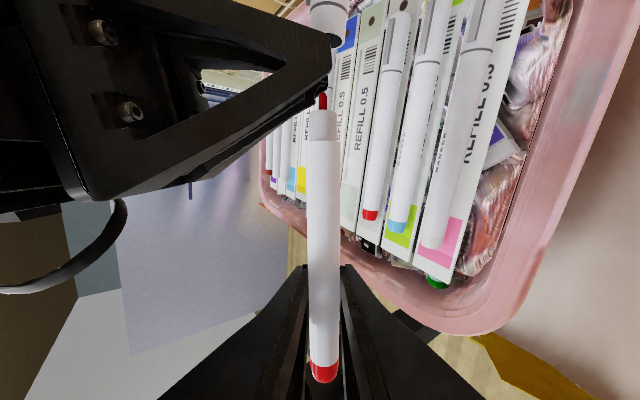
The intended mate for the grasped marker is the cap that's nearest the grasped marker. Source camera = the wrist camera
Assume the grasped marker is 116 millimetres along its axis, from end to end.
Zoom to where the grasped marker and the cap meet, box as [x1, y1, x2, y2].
[200, 10, 480, 290]
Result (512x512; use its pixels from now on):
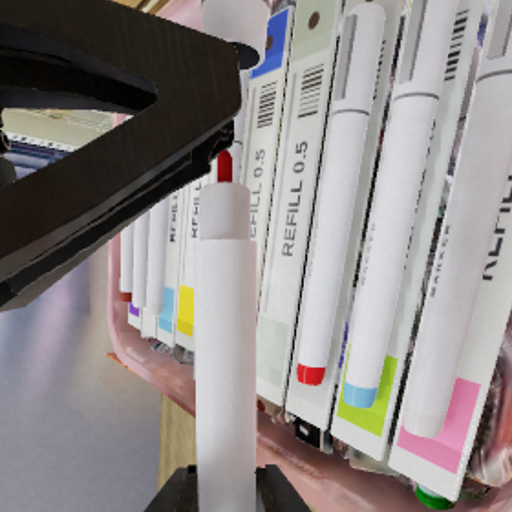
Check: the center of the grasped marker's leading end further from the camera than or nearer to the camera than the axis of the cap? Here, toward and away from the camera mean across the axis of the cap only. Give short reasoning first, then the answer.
Leading end at [224, 150], cap at [232, 56]
Gap along the axis ≈ 19.4 mm
Pushed straight in, it lands at [232, 40]
Its miss has a component of 16.4 px nearer to the camera
Scale that way ≈ 2.7 px/mm
Offset = 16.4 / 2.7 = 6.1 mm
Answer: Nearer
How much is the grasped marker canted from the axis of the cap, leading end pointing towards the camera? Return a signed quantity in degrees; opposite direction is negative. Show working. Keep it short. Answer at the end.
Leading end at [224, 150]
50 mm back along its center line: [226, 394]
If it were straight, that would be at [206, 390]
The difference has a component of 3.3 px nearer to the camera
At about 1.37 px/mm, that's 3.3 / 1.37 = 2.4 mm
Its rear end leans asin(2.4 / 50) = 3° that way, so its leading end points further from the camera
Answer: -3
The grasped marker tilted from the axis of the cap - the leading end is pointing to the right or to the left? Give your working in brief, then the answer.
Leading end at [224, 150]
50 mm back along its center line: [226, 394]
If it were straight, that would be at [206, 390]
The difference has a component of 19.3 px to the right
At about 4.55 px/mm, that's 19.3 / 4.55 = 4.2 mm
Its rear end leans asin(4.2 / 50) = 5° that way, so its leading end points to the left
Answer: Left
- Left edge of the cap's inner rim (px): [203, 54]
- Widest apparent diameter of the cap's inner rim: 57 px
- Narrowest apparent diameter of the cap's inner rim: 29 px
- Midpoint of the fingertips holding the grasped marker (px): [227, 487]
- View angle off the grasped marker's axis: 72°
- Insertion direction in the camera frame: [0.08, -0.98, -0.19]
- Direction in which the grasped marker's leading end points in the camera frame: [-0.01, -0.99, -0.15]
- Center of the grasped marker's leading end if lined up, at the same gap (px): [224, 158]
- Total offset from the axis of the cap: 6.1 mm
